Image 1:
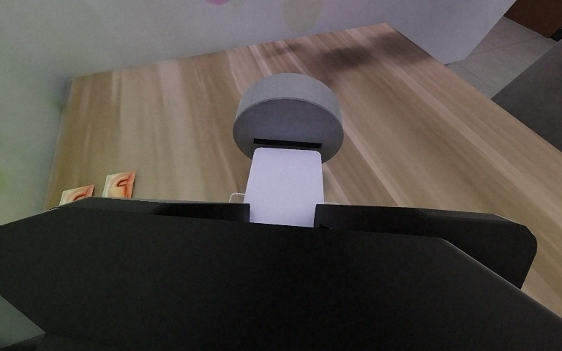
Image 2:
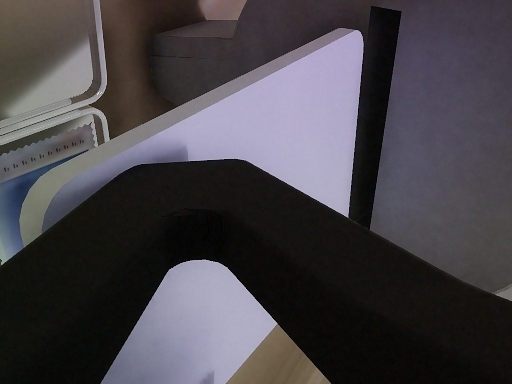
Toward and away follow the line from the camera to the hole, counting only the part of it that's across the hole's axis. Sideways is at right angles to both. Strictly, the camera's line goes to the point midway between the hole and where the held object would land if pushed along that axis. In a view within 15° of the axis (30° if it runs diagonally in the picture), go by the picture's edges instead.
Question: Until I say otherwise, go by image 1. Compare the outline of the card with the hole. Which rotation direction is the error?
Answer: Counterclockwise

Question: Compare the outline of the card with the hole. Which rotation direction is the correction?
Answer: Clockwise

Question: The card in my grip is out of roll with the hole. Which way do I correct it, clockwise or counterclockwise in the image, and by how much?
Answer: Clockwise, by 2°.

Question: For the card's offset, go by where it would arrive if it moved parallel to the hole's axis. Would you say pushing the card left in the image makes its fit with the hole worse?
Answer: No

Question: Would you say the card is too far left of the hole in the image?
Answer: No

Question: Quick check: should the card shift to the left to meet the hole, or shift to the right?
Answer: It should shift to the left.

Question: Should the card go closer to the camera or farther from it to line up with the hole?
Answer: Closer

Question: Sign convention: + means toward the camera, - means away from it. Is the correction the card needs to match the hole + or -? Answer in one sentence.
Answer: The correction is +.

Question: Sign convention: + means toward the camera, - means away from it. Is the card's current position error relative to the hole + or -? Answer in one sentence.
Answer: The error is -.

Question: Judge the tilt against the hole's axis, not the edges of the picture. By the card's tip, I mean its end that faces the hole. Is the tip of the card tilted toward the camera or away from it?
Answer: away

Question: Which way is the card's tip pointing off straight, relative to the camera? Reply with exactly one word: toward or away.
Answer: away

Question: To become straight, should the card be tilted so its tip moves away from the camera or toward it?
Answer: It should be tilted so its tip moves toward the camera.
